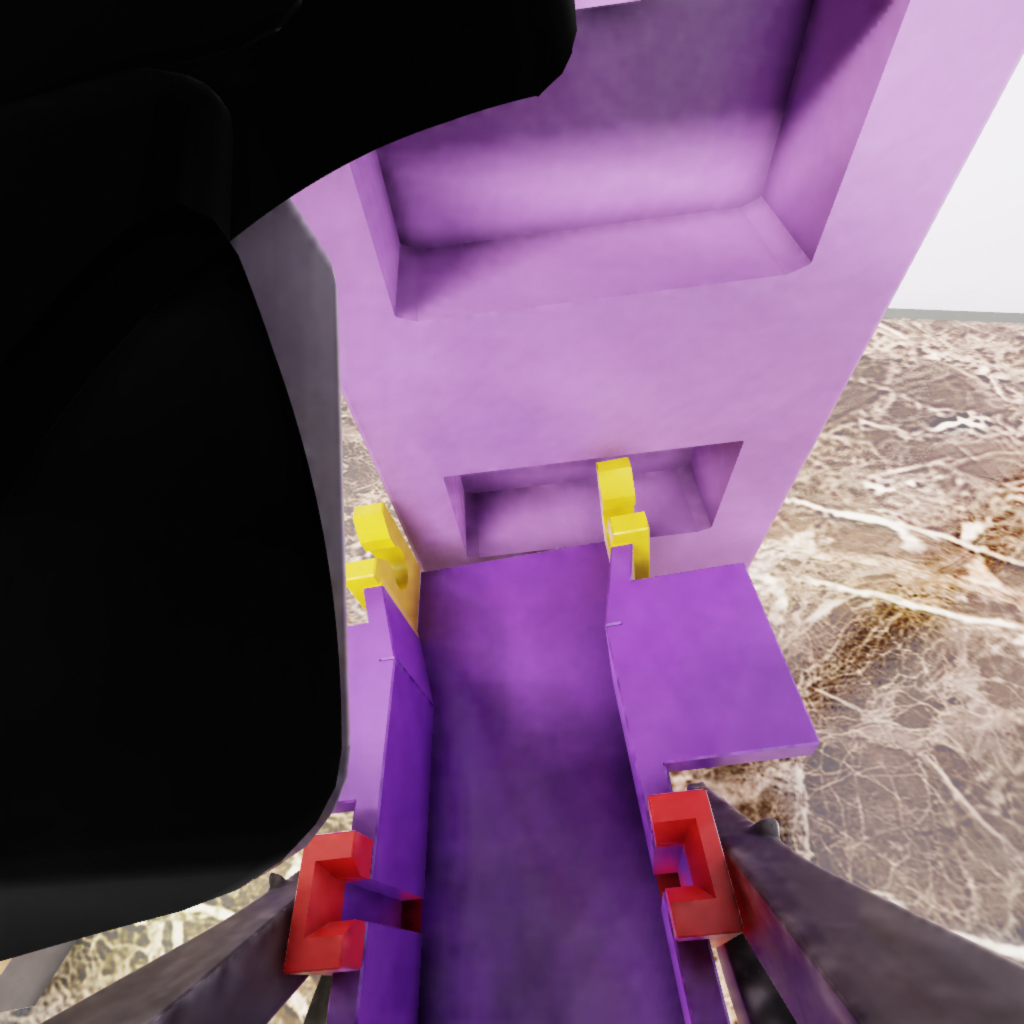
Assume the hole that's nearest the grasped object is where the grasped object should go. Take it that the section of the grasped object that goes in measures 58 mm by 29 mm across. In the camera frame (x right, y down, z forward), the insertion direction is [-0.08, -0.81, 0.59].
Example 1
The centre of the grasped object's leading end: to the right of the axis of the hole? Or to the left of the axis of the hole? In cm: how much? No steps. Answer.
left, 2.06 cm
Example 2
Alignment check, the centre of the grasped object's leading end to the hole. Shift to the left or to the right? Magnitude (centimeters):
right, 2.06 cm
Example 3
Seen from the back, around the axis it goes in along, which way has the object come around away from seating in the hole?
Counterclockwise
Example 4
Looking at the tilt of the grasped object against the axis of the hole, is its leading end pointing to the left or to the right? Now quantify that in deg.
right, 0.5°
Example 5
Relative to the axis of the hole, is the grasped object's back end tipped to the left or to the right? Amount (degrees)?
left, 0.5°
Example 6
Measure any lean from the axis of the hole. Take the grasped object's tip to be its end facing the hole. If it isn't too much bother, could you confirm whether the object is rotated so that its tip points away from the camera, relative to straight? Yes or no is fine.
Yes
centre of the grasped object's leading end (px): (501, 525)
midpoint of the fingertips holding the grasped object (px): (535, 840)
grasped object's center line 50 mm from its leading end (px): (516, 756)
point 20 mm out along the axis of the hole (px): (606, 582)
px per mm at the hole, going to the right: 4.4
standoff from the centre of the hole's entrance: 0.35 cm
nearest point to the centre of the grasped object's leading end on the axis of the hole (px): (592, 518)
